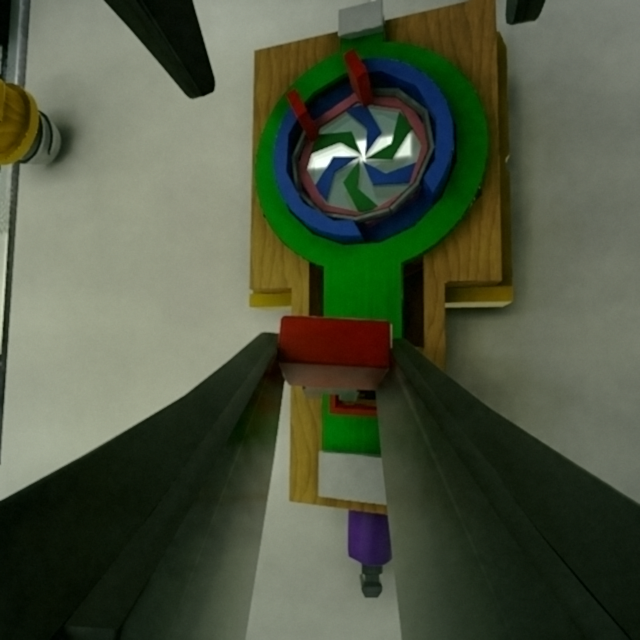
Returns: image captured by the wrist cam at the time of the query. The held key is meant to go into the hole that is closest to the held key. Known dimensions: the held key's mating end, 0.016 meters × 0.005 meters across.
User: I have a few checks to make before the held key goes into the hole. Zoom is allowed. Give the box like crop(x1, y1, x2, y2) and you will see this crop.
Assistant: crop(160, 280, 450, 570)
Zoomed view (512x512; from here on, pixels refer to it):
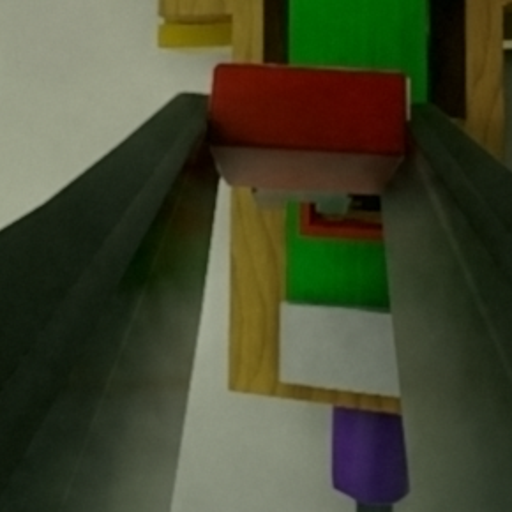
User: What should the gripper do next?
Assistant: Tilt the held key's tail end 15° left and 19° toward the bottom of the picture, pivoting on its leading end. Move the held key 7.9 mm right and 2.6 mm toward the bottom of the picture. Then push it straight in.
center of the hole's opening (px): (355,208)
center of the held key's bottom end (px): (300,201)
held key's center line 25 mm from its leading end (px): (303,167)
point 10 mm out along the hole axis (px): (346,216)
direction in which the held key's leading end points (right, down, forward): [0.01, 0.38, 0.92]
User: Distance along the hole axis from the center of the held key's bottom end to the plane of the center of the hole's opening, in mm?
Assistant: Can't tell exactly when looking along the axis: about 7 to 21 mm. A look from the side would help.
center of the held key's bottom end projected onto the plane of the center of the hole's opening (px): (316,193)
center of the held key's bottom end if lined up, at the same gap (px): (343,218)
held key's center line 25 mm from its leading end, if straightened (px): (257,223)
